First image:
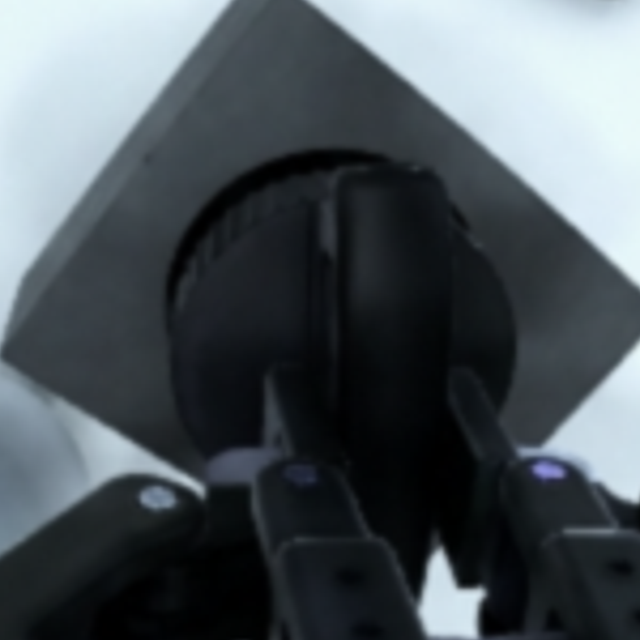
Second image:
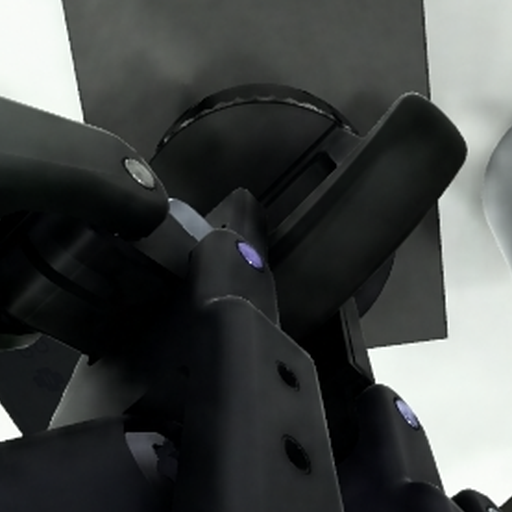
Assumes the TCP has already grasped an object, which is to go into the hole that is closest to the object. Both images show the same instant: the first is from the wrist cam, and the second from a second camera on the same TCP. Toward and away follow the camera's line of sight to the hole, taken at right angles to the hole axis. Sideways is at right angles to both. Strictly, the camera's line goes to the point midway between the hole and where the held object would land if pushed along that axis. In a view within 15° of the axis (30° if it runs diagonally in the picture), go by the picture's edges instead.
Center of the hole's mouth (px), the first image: (327, 306)
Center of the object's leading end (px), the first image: (332, 323)
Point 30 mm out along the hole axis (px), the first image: (350, 367)
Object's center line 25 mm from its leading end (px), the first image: (349, 374)
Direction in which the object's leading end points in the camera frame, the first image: [-0.01, -0.41, 0.91]
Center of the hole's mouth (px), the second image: (262, 203)
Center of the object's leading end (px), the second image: (262, 213)
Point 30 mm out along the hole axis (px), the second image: (264, 227)
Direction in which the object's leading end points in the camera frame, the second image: [-0.03, -0.23, 0.97]
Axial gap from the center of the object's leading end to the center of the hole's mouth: 10.5 mm
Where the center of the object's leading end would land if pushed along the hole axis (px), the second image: (262, 206)
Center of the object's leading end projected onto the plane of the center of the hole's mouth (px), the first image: (325, 303)

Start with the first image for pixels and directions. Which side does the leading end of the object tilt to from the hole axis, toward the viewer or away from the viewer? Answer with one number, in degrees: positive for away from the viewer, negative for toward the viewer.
2.4

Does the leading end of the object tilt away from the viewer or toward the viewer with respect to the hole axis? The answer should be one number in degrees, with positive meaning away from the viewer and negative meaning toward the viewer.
2.4

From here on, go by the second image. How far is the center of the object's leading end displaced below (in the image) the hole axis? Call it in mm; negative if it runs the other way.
0.8
